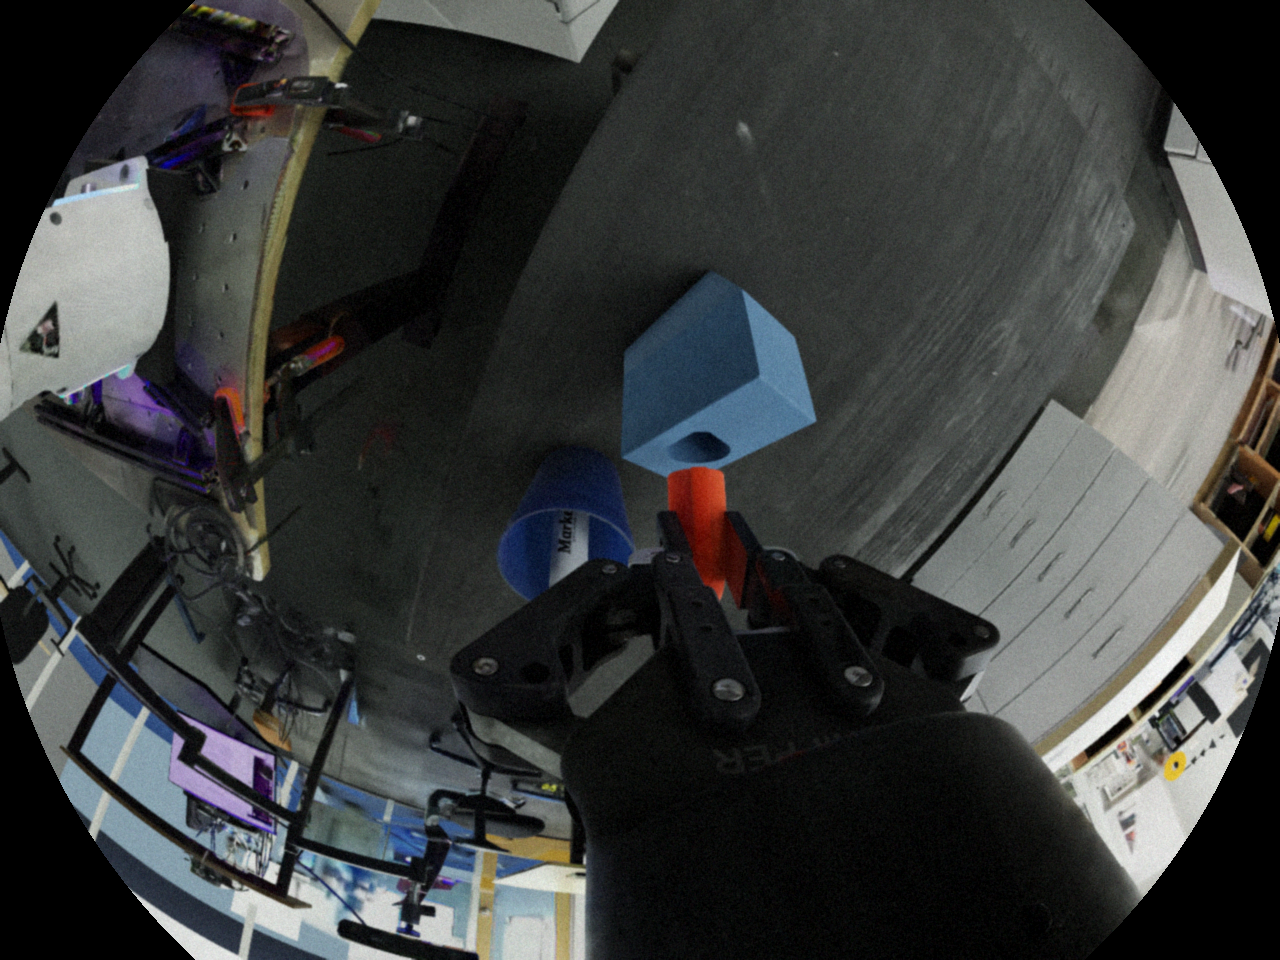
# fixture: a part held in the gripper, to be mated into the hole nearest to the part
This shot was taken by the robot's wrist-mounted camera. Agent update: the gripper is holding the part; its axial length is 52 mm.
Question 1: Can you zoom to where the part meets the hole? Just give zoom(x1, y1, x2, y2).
zoom(570, 320, 830, 580)
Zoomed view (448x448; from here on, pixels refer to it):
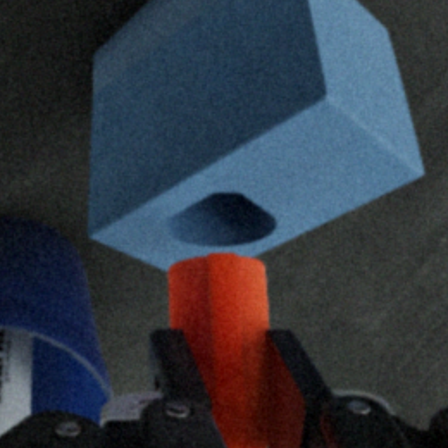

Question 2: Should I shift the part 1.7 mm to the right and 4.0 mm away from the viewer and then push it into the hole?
No. Swing the part's rear end 7° toward the viewer, pivoting on its leading end. Then make that move, and slide it straight in.

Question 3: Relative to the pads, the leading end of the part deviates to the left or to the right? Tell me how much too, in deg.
0°
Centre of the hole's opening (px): (221, 224)
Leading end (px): (216, 266)
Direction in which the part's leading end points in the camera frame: [-0.01, -0.93, 0.36]
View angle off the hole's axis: 59°
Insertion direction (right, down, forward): [0.01, -0.88, 0.47]
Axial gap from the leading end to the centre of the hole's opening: 13.9 mm
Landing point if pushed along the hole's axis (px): (213, 216)
